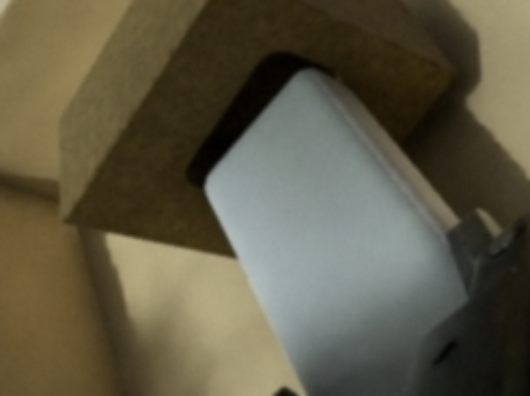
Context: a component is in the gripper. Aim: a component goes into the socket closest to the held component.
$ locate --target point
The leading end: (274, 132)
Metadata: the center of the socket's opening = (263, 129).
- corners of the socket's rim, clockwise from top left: (271, 44), (350, 76), (257, 202), (176, 181)
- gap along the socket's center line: 2.5 mm
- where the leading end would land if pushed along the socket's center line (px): (271, 125)
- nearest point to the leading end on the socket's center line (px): (265, 135)

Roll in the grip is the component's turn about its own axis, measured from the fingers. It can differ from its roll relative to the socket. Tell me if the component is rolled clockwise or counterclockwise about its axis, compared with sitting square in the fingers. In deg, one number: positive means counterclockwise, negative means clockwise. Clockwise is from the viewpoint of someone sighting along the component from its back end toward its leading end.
+9

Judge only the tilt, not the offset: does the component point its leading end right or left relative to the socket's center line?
left

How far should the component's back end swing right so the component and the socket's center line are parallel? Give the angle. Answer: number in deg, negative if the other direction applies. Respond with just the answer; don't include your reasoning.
-9

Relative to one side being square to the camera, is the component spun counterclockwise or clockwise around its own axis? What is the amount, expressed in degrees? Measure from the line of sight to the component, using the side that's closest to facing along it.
counterclockwise, 22°

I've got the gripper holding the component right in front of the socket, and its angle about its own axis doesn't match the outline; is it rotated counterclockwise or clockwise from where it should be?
It's rotated 11° clockwise from where it should be.

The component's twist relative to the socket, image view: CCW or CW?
CW

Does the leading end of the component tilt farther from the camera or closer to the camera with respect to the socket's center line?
closer

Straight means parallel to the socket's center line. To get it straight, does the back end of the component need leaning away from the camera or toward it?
Toward the camera
